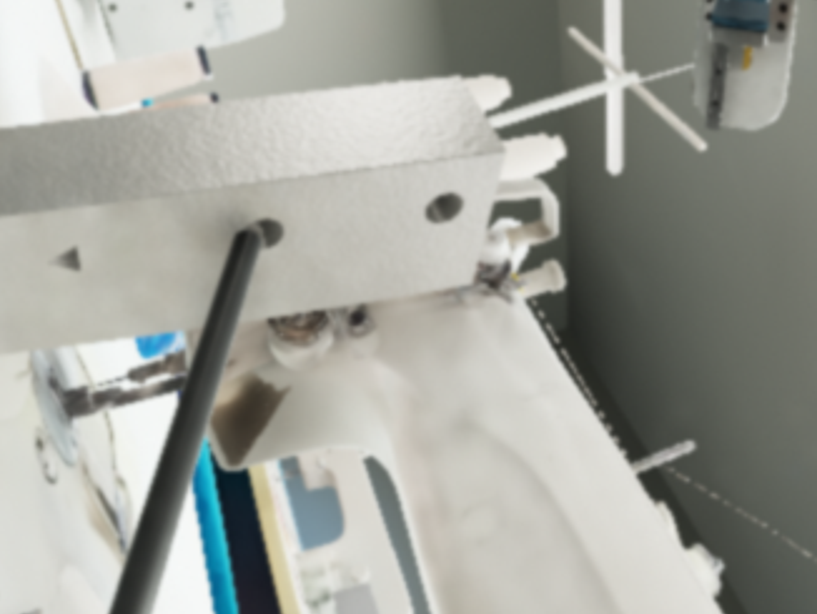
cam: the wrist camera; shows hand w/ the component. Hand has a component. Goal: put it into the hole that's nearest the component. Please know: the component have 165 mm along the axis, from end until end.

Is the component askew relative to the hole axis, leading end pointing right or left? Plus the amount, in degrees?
right, 21°

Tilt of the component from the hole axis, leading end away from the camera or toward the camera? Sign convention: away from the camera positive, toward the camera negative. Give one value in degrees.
11

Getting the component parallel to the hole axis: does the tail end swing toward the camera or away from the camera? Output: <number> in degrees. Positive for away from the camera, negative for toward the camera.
11
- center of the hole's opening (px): (262, 234)
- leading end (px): (247, 241)
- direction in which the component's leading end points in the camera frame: [0.16, -0.56, 0.81]
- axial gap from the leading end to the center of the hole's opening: 2.3 mm
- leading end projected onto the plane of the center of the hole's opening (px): (245, 234)
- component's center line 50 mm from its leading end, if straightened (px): (295, 411)
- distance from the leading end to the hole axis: 4.3 mm
